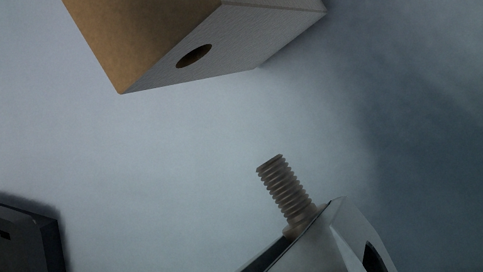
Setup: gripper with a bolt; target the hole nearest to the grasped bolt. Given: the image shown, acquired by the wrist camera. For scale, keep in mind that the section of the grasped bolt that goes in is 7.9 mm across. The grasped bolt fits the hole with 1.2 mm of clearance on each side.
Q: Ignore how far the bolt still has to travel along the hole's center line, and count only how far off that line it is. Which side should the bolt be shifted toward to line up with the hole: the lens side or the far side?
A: the lens side
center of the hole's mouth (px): (193, 56)
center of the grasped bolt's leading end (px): (267, 161)
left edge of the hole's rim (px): (175, 67)
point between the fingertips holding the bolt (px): (326, 231)
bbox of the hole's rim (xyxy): [175, 43, 212, 68]
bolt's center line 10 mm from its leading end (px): (290, 195)
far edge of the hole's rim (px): (196, 60)
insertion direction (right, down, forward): [-0.53, -0.85, 0.07]
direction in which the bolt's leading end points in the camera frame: [-0.54, -0.84, 0.09]
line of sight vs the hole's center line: 75 degrees
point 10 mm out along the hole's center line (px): (215, 90)
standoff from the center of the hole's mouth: 31.2 mm
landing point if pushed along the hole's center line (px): (201, 54)
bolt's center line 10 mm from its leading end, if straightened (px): (289, 196)
